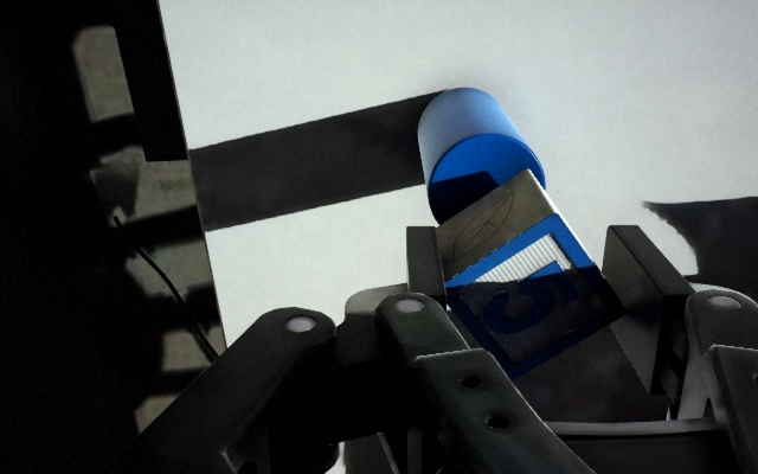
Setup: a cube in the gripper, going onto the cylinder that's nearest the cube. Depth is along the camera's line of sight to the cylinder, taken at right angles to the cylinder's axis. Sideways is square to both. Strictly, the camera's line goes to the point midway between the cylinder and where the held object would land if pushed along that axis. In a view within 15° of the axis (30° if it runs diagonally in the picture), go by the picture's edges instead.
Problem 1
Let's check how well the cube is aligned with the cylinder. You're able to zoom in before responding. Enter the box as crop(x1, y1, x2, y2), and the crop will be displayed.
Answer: crop(360, 60, 720, 420)
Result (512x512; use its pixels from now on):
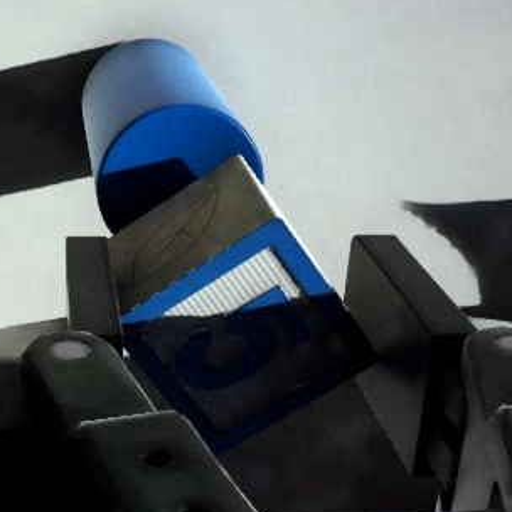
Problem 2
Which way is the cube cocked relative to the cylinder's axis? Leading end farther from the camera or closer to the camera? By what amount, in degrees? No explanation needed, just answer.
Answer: Closer, 1°
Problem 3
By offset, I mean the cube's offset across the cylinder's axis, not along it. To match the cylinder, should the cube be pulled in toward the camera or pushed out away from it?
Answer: Pulled in
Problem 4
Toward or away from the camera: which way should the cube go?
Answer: Toward the camera
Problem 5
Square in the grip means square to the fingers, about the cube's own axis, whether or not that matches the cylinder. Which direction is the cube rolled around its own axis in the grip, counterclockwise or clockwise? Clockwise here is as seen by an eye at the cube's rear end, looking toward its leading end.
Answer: Counterclockwise
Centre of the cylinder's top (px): (180, 187)
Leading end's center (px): (211, 263)
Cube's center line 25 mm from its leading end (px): (237, 329)
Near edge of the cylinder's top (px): (151, 110)
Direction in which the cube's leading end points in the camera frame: [0.00, -0.39, 0.92]
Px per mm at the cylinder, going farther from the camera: 5.4
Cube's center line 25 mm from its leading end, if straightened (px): (235, 328)
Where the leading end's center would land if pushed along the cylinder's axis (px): (206, 251)
